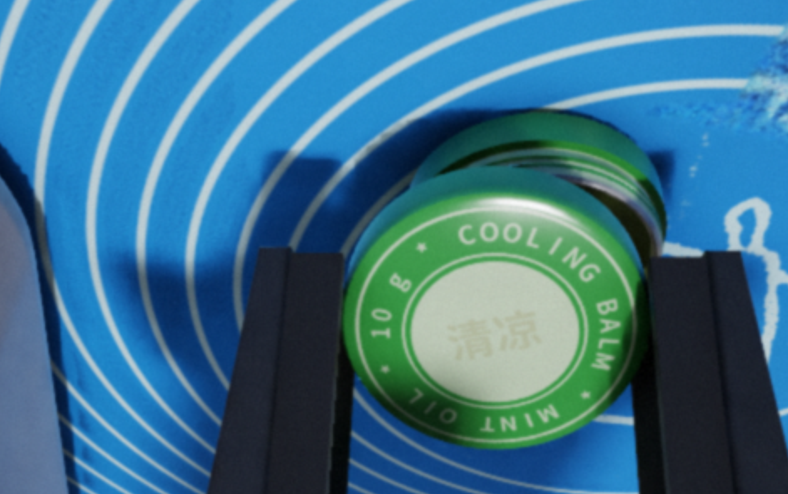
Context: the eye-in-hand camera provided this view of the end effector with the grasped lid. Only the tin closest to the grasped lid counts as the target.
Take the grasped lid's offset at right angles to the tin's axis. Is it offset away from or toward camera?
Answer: Toward
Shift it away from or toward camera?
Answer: Away
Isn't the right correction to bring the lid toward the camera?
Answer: No
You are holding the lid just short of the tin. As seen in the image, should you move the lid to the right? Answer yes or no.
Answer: Yes
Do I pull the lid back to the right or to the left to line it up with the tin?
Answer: right
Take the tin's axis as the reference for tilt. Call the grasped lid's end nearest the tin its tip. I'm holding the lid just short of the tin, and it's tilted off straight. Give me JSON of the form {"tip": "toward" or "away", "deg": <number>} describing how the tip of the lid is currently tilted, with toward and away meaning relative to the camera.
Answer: {"tip": "away", "deg": 20.0}
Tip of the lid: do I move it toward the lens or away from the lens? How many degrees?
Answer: Toward the lens, 20.0°
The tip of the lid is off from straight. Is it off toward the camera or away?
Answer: away
